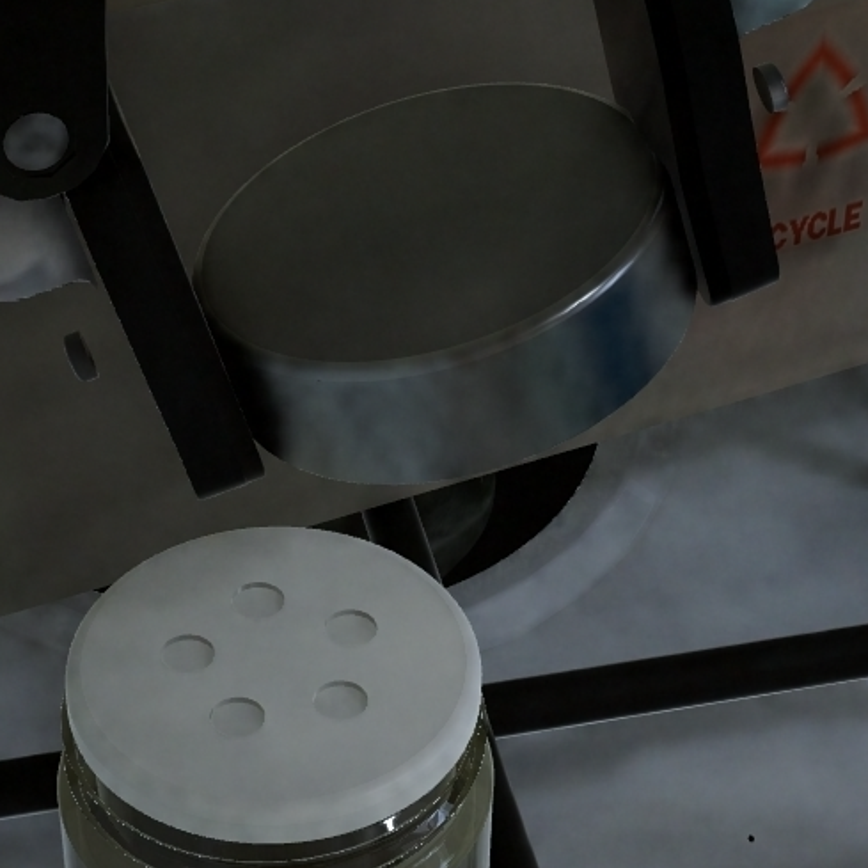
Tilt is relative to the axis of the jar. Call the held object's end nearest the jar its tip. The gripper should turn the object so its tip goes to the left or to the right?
So the tip goes to the left.
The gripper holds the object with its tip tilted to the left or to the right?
The tip is tilted to the right.
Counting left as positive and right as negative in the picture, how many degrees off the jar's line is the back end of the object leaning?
16°
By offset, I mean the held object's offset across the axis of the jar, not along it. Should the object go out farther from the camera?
No
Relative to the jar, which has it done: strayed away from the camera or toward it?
away
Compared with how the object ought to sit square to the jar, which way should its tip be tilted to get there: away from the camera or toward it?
Away from the camera
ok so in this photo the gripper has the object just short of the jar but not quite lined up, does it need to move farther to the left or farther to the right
farther to the left
